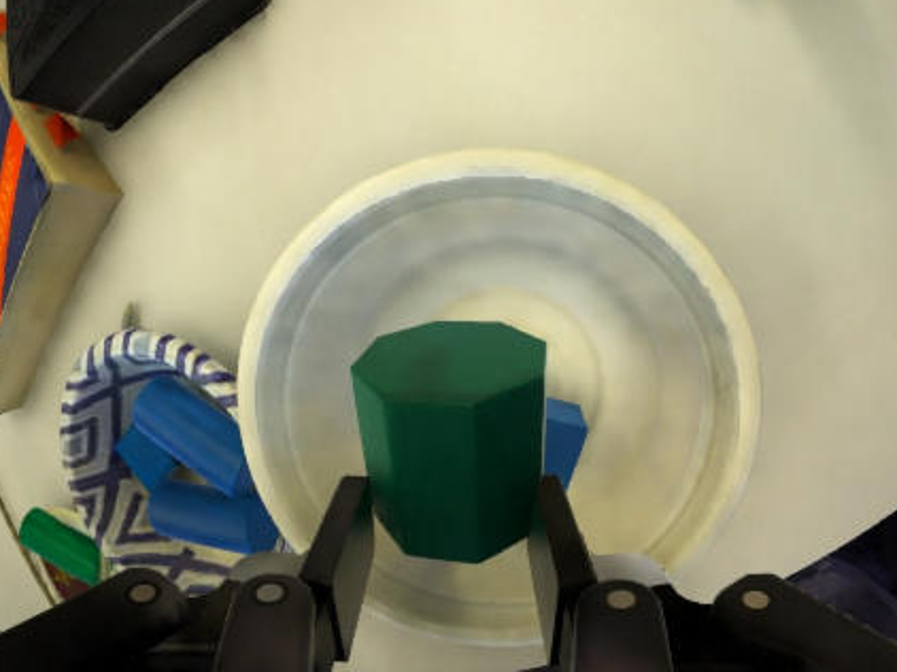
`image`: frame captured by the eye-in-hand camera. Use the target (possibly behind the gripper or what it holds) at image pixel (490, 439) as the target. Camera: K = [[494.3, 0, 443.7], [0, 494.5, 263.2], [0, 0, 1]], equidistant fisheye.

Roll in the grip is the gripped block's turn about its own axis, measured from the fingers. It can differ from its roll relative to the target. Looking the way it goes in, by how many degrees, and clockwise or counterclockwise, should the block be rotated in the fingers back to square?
It should be rotated 2.6° clockwise back to square.
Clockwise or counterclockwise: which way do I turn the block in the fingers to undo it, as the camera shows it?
clockwise
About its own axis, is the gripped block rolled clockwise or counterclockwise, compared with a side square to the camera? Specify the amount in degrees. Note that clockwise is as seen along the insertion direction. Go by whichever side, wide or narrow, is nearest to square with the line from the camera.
counterclockwise, 19.6°
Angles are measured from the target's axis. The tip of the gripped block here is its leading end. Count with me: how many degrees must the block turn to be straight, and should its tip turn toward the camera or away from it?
14.4 degrees, away from the camera.
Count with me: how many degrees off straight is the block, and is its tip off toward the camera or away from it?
14.4 degrees, toward the camera.
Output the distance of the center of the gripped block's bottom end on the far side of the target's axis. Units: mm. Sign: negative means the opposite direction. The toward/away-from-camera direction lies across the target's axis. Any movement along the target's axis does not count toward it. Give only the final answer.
-12.6
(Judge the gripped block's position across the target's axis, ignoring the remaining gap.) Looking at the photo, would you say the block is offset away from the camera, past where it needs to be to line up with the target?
No
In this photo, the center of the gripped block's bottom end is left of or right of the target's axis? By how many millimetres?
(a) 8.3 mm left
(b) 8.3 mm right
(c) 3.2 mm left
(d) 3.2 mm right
a
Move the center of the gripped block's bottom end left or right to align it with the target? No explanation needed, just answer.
right
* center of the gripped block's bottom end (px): (471, 393)
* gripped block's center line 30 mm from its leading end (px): (445, 464)
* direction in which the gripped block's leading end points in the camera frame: [0.23, -0.25, 0.94]
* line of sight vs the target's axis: 21.2°
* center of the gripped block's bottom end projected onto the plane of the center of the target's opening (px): (474, 387)
